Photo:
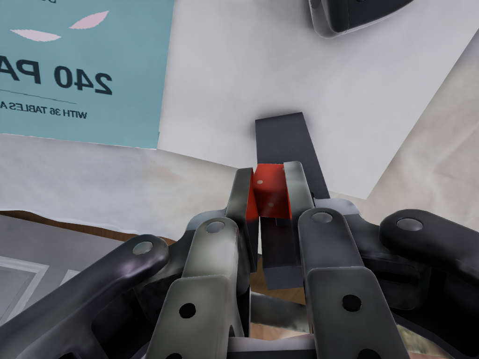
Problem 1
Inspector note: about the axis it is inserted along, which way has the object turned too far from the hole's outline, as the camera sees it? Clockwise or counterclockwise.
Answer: clockwise

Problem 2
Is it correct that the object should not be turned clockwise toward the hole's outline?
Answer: Yes

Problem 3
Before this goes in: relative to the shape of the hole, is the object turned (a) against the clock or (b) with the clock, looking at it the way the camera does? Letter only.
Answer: b

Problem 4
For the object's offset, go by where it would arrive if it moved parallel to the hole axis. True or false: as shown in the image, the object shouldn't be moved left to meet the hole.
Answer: True

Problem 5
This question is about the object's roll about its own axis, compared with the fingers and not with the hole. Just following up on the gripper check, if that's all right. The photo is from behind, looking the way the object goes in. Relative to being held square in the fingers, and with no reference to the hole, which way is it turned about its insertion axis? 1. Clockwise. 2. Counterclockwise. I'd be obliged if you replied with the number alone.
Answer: 1
